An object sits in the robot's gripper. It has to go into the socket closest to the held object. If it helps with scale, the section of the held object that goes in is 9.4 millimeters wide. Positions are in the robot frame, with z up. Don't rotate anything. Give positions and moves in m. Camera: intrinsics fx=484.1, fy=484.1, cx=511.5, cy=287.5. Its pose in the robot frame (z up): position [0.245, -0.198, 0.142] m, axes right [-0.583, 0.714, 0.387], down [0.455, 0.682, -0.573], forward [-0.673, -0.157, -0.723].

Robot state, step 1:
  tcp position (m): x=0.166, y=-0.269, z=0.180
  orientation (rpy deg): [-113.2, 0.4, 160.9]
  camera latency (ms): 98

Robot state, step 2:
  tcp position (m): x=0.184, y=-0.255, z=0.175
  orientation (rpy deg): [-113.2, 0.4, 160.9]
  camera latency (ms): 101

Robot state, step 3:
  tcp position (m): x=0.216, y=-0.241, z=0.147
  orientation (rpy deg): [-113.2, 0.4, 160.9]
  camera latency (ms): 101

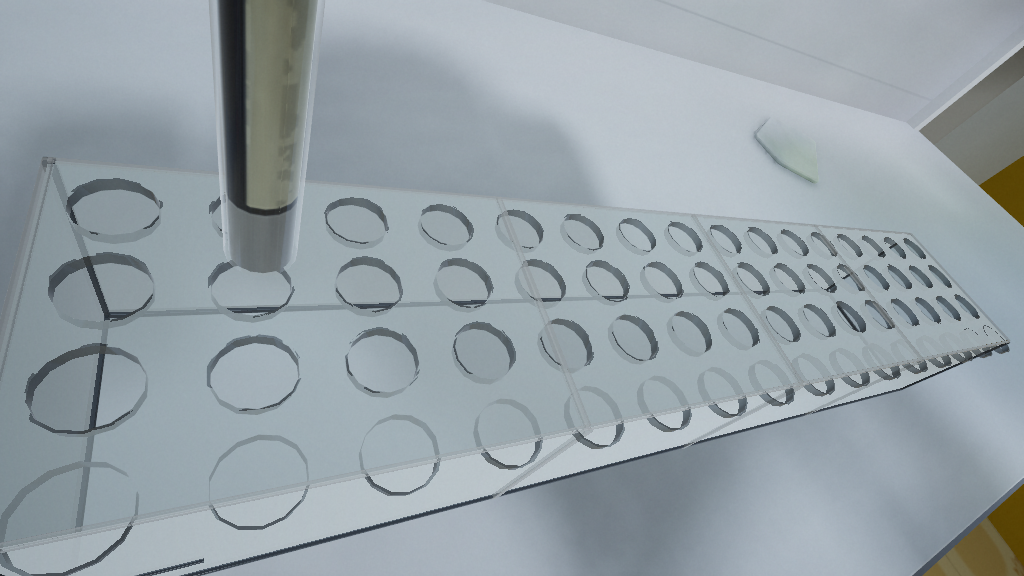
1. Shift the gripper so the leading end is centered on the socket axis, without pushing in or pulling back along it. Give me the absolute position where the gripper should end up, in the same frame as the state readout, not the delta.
x=0.216, y=-0.243, z=0.147
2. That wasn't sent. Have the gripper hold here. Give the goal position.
x=0.216, y=-0.241, z=0.147
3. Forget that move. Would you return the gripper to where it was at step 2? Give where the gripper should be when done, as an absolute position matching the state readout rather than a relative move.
x=0.184, y=-0.255, z=0.175
